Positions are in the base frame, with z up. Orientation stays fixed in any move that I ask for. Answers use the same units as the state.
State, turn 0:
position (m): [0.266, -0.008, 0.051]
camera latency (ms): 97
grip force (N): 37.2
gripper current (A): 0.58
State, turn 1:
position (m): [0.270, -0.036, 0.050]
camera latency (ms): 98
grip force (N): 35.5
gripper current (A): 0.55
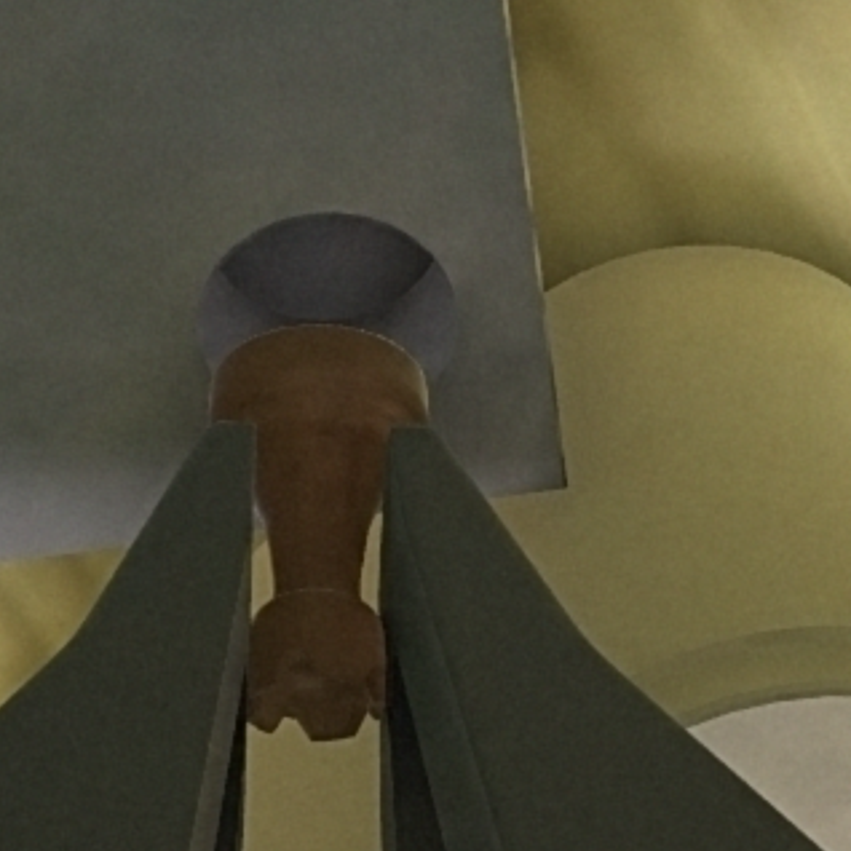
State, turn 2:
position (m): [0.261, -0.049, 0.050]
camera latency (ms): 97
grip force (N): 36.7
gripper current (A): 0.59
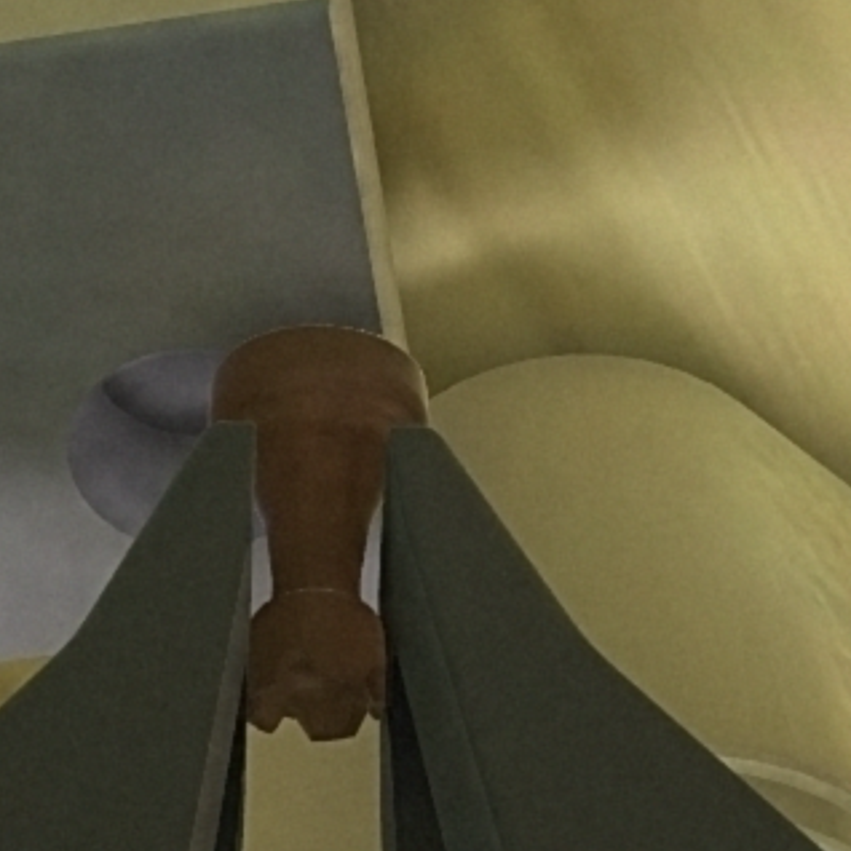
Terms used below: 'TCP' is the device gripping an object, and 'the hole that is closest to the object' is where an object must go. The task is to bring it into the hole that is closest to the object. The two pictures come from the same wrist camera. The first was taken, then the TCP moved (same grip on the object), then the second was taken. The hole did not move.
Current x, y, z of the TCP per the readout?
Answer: [0.261, -0.049, 0.050]
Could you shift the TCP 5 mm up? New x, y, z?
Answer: [0.261, -0.049, 0.055]
